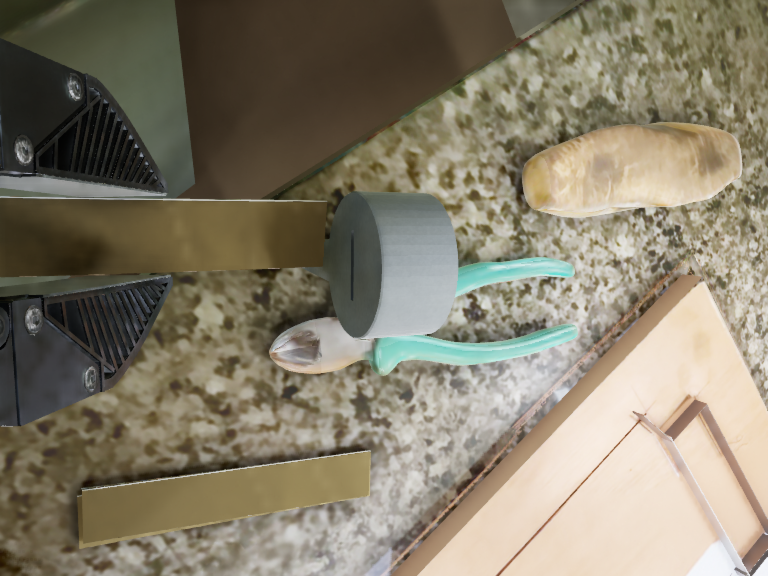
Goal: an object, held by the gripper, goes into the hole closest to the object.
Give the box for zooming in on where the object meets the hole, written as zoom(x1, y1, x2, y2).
zoom(100, 60, 440, 400)
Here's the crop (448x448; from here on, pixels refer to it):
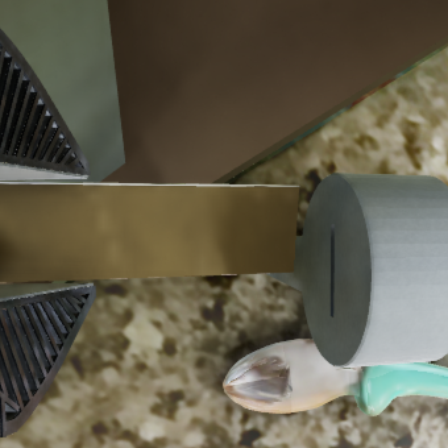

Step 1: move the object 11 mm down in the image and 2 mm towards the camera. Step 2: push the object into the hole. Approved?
No. Twist the object 12° counterclockwise, as seen from its tail end. Then make that move, and push it straight in.

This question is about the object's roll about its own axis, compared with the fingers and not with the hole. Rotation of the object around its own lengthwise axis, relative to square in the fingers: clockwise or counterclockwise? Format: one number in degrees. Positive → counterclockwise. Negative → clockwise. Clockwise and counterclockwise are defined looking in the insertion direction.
-14
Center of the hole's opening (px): (332, 270)
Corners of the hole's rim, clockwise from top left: (330, 224), (334, 225), (333, 317), (330, 316)
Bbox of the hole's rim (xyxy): [330, 224, 334, 317]
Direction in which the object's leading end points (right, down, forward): [0.91, -0.04, 0.42]
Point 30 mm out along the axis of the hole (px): (223, 273)
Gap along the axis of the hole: 10 mm
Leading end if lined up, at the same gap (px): (299, 271)
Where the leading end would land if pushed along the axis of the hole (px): (329, 229)
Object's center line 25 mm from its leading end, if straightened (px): (202, 229)
